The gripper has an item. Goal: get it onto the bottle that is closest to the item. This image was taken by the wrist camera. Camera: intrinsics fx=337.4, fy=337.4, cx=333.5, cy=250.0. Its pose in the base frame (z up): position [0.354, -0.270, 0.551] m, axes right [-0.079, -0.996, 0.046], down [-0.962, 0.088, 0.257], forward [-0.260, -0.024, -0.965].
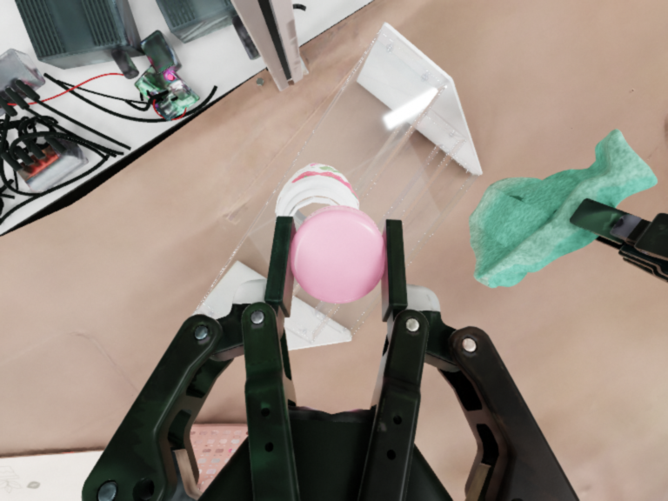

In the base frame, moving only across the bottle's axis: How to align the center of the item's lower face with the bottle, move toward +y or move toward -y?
+y
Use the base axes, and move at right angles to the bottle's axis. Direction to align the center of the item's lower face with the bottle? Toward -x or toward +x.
+x
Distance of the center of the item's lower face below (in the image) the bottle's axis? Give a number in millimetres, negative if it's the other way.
3
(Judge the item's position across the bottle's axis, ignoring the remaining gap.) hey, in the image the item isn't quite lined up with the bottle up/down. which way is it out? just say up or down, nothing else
down
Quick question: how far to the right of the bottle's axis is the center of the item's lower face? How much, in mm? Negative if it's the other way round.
9
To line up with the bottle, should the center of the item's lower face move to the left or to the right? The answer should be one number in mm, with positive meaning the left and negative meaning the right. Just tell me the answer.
9
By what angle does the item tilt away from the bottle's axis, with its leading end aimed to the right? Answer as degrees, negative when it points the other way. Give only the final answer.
4
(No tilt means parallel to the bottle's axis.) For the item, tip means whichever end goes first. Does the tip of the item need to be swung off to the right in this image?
No.
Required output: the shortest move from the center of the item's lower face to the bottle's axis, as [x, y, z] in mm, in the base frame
[3.2, 8.9, 0.0]
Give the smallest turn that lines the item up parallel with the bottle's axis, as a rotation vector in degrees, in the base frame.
[4, 0, 0]
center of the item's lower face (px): [338, 249]
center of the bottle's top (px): [317, 232]
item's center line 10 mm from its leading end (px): [338, 255]
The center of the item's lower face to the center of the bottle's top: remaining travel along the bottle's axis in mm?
Unclear when looking along the axis: about 14 to 33 mm. A look from the side would help.
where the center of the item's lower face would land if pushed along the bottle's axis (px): [335, 237]
